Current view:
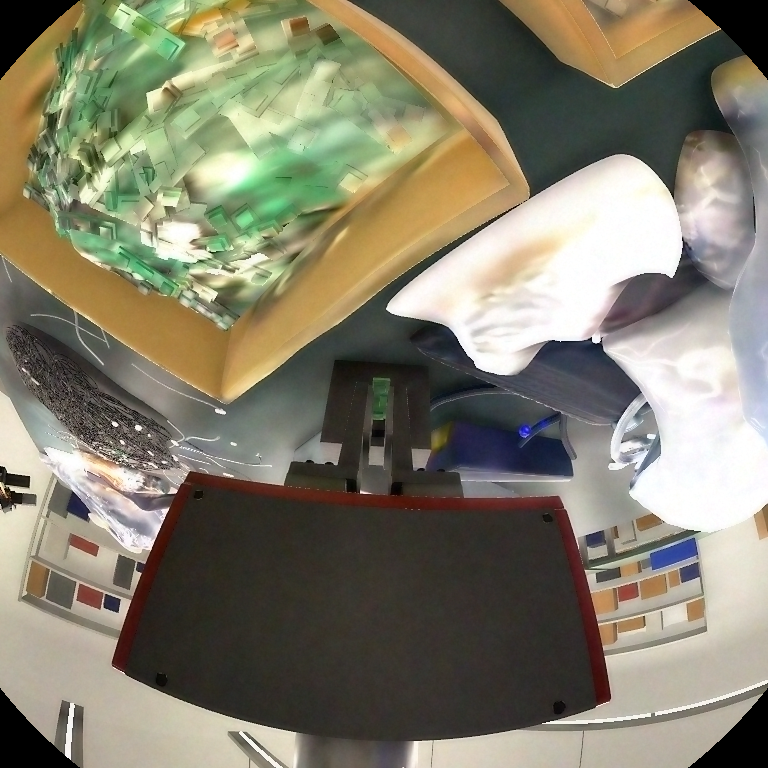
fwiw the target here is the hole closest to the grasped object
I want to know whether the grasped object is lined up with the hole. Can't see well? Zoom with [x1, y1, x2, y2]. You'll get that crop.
[340, 360, 440, 460]
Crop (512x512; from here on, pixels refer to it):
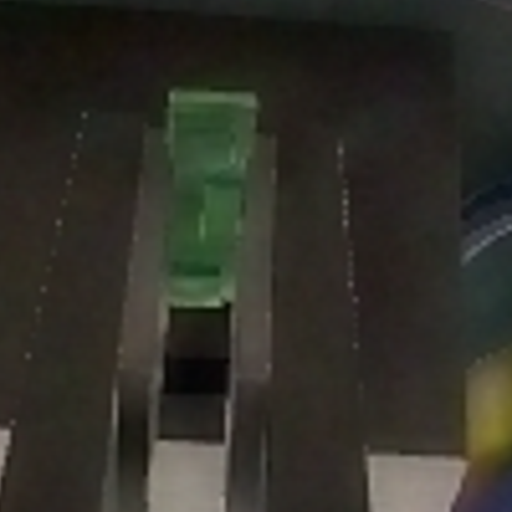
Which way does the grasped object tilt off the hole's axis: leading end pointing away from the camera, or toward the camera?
away
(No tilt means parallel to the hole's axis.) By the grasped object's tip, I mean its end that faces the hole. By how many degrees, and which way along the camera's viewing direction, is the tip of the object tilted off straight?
3° away from the camera
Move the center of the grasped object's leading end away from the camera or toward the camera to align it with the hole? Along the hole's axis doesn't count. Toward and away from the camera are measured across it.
toward
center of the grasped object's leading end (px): [200, 299]
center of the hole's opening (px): [196, 375]
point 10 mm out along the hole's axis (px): [199, 334]
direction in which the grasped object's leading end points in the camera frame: [-0.04, 0.57, 0.82]
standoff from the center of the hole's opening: 15.3 mm
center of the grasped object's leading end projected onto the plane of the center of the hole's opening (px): [196, 364]
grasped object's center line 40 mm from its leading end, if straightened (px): [216, 85]
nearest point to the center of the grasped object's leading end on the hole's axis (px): [200, 311]
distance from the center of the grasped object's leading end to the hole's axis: 1.7 mm
